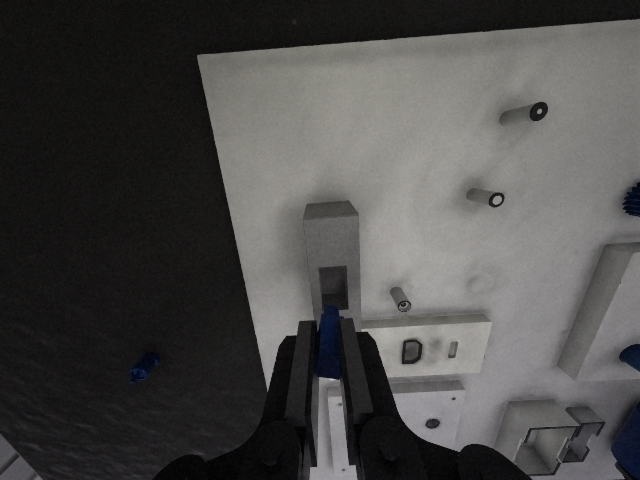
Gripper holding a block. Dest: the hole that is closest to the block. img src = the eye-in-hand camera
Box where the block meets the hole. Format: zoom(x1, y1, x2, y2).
zoom(260, 260, 420, 420)
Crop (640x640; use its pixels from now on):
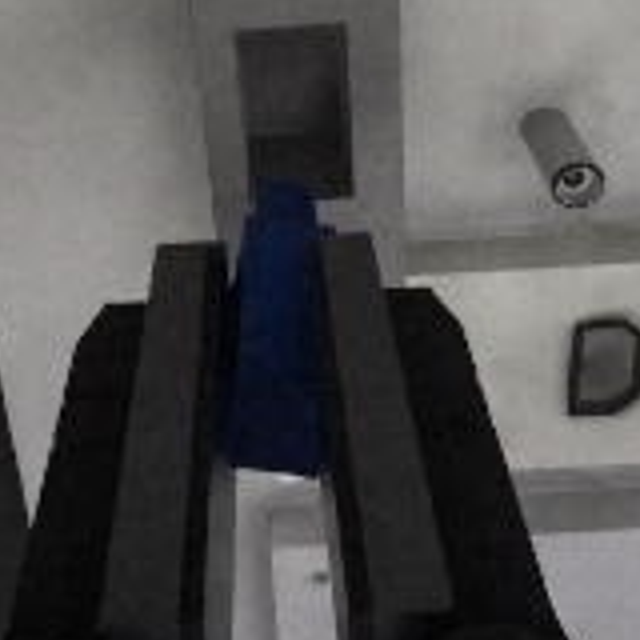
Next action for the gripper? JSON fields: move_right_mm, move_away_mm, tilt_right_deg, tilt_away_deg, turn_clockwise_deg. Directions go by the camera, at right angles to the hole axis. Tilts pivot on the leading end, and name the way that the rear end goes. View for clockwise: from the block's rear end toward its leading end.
{"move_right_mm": 4.2, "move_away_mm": -9.4, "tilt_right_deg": 0, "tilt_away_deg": 6, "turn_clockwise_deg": -13}
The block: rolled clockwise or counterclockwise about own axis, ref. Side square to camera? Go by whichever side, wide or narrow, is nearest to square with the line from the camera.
clockwise
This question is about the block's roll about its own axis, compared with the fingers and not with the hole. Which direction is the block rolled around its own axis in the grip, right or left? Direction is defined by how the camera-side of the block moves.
right
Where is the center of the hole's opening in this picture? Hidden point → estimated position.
(295, 117)
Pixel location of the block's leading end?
(271, 250)
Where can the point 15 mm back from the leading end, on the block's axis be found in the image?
(275, 342)
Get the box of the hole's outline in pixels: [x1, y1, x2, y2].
[232, 21, 354, 205]
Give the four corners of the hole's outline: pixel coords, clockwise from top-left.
(232, 30), (346, 21), (354, 197), (249, 205)
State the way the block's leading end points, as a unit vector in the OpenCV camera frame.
[0.01, -0.24, 0.97]
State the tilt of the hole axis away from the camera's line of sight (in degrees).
32.9
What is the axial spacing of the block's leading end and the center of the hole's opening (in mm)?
12.4
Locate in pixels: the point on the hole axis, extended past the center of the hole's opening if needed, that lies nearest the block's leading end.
(303, 179)
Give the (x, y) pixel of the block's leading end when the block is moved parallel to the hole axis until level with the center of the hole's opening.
(267, 183)
